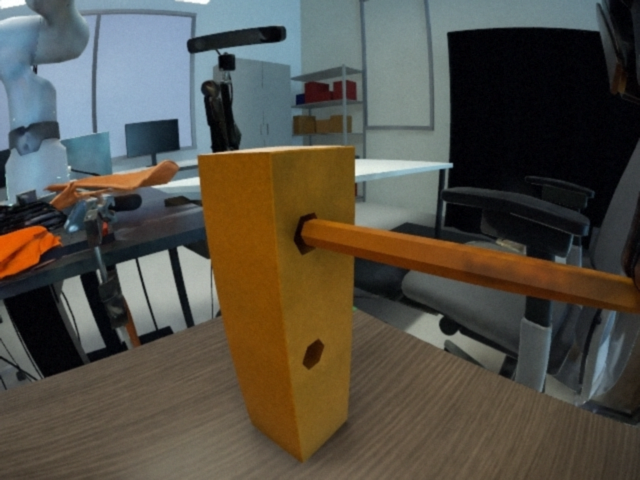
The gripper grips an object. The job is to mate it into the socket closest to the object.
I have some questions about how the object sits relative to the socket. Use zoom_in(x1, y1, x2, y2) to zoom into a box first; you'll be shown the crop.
zoom_in(230, 150, 420, 340)
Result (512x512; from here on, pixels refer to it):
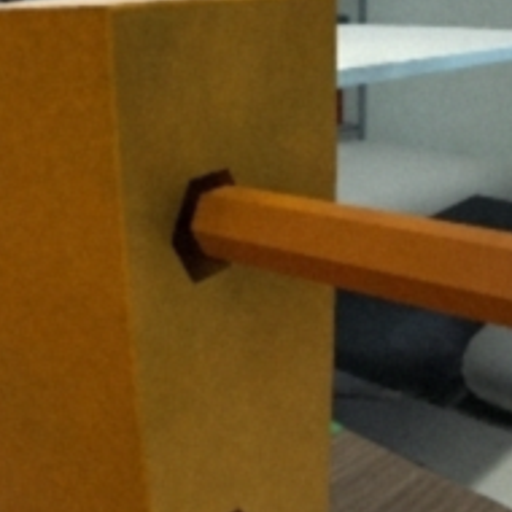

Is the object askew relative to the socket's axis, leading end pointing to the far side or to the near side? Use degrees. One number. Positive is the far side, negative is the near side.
2.5

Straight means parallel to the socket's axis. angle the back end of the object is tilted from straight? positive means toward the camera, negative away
+2.5°

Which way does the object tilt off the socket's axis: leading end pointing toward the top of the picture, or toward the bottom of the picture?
Down

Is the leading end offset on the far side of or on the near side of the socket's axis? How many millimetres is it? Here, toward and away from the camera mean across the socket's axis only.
4 mm to the near side

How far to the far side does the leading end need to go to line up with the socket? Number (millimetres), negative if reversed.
4
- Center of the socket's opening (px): (210, 225)
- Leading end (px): (210, 219)
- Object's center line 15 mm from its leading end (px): (333, 241)
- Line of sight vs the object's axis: 47.8 degrees
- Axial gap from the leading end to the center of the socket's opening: 3 mm
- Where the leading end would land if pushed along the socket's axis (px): (185, 213)
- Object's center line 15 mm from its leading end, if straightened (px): (335, 249)
